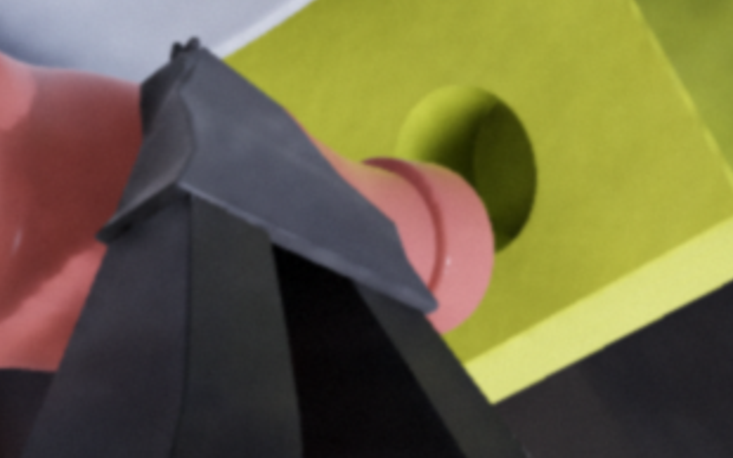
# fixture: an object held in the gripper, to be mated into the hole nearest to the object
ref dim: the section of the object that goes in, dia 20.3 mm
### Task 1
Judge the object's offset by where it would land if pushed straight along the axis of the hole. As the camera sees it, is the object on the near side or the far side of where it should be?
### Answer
the near side
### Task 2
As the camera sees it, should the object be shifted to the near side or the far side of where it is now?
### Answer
the far side
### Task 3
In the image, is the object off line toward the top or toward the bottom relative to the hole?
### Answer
Toward the bottom
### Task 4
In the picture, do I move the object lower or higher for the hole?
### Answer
Move it higher in the picture.
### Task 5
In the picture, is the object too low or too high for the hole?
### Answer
It's too low in the picture.
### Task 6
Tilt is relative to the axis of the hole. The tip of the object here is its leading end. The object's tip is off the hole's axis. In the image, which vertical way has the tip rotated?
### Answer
Down
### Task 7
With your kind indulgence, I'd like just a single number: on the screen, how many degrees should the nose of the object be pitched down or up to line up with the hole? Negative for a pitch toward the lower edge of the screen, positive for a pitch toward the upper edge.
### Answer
+7°
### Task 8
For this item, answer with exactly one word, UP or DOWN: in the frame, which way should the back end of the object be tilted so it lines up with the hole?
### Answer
DOWN
